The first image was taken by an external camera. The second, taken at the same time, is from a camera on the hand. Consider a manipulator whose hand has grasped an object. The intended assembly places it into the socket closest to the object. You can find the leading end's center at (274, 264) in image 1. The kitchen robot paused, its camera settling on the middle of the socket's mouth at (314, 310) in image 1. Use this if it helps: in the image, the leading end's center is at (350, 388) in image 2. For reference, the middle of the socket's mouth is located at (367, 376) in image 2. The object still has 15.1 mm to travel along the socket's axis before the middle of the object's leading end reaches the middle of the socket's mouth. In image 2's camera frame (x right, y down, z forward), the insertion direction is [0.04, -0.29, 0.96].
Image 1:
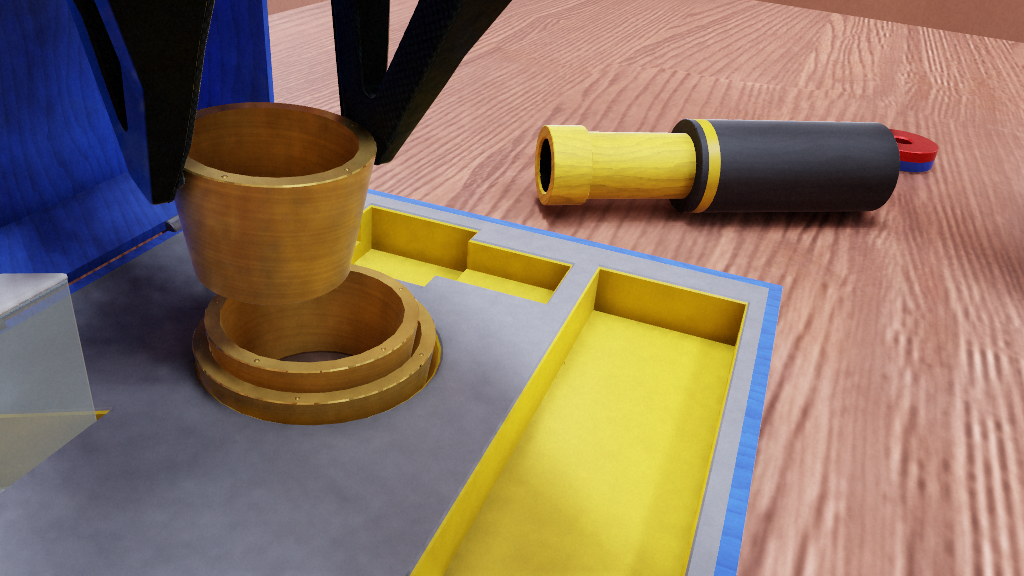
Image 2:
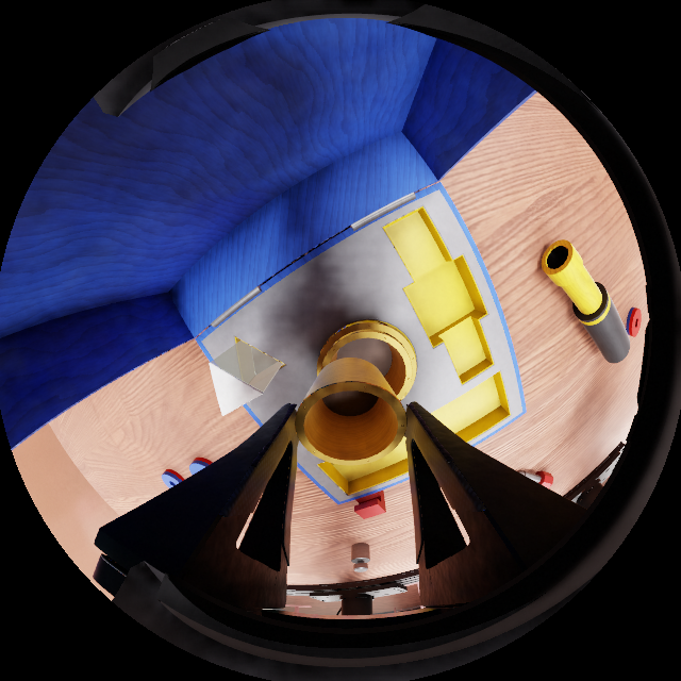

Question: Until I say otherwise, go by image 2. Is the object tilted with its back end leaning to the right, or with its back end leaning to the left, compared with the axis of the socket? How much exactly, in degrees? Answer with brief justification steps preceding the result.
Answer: Leading end at (350, 388)
30 mm back along its center line: (351, 429)
If it were straight, that would be at (350, 426)
The difference has a component of 0.5 px to the right
At about 2.64 px/mm, that's 0.5 / 2.64 = 0.2 mm
Its back end leans asin(0.2 / 30) = 0° that way
Answer: 0°
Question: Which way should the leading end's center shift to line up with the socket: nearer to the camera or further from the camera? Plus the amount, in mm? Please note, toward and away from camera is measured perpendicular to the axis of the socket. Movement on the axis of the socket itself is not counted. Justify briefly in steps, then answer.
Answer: Image 2: leading end at (350, 388), socket at (367, 376)
Image 1: leading end at (274, 264), socket at (314, 310)
Let g be the gap along the axis, d the offset away from image 2's camera, and s the offset to the right in image 2
s ≈ -9.2 mm
In image 2 it looks 4.9 mm out along the axis: 0.43 g + 0.9 d + 0.07 s = 4.9
In image 1 it looks 10.9 mm out along the axis: 0.85 g - 0.45 d + 0.27 s = 10.9
Solving: g = 15.2 mm, d = -1.1 mm
Answer: 1.1 mm further
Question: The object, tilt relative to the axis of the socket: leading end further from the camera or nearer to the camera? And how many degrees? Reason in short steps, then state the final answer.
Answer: If it were straight, the object would be seen about 28° from end-on
It's seen about 32° from end-on
Its back end leans 32 - 28 = 4° further from the camera, so its leading end points nearer to the camera
Answer: 4° nearer
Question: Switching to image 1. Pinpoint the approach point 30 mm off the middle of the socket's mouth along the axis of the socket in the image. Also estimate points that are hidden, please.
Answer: (309, 196)
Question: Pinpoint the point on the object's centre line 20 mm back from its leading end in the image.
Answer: (272, 184)
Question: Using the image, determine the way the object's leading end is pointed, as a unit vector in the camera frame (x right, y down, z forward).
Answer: [-0.13, 0.84, 0.53]
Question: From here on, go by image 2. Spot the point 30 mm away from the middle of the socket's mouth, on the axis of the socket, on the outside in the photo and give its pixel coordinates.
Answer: (371, 405)
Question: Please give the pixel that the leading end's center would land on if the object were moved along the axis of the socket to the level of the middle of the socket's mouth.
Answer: (350, 375)
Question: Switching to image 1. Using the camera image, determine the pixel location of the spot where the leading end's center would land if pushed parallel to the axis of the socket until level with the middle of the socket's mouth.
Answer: (277, 320)
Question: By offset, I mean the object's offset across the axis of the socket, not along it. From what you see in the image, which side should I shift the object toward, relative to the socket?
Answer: The right
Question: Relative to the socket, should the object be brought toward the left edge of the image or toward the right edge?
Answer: It should be brought toward the right edge.
